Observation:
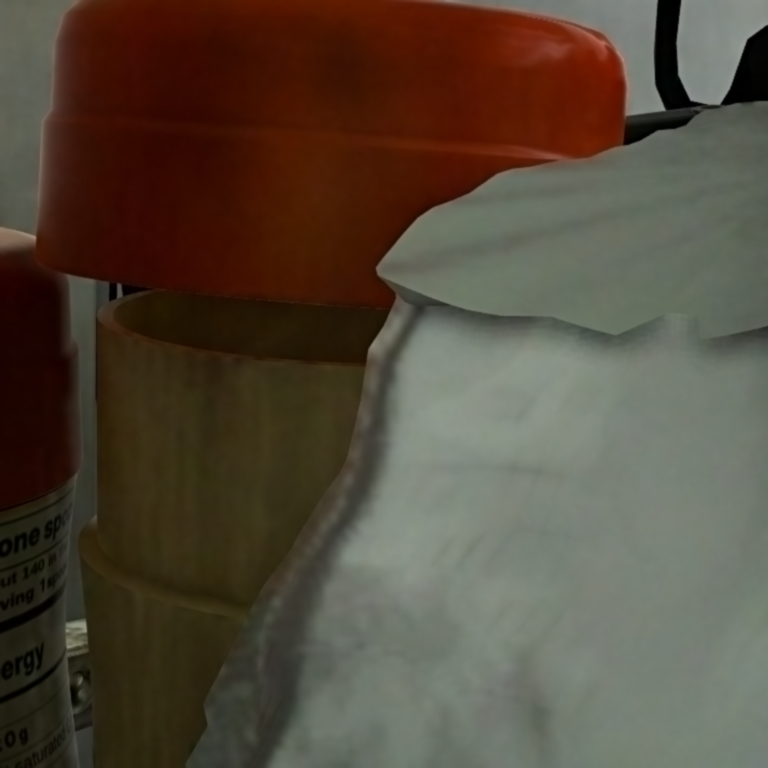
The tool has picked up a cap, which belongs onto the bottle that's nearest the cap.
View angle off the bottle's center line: 80°
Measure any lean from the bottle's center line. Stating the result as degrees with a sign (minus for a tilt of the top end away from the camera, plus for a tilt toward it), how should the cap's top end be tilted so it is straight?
+4°
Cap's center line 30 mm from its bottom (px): (344, 46)
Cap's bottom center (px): (328, 281)
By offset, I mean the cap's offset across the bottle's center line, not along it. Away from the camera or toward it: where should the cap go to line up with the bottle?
Away from it
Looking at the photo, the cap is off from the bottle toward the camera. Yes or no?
Yes
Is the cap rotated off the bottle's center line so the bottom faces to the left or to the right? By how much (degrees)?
Left, 2°
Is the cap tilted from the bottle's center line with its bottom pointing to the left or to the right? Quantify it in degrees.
Left, 2°
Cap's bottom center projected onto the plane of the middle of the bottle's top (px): (327, 321)
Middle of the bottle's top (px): (360, 316)
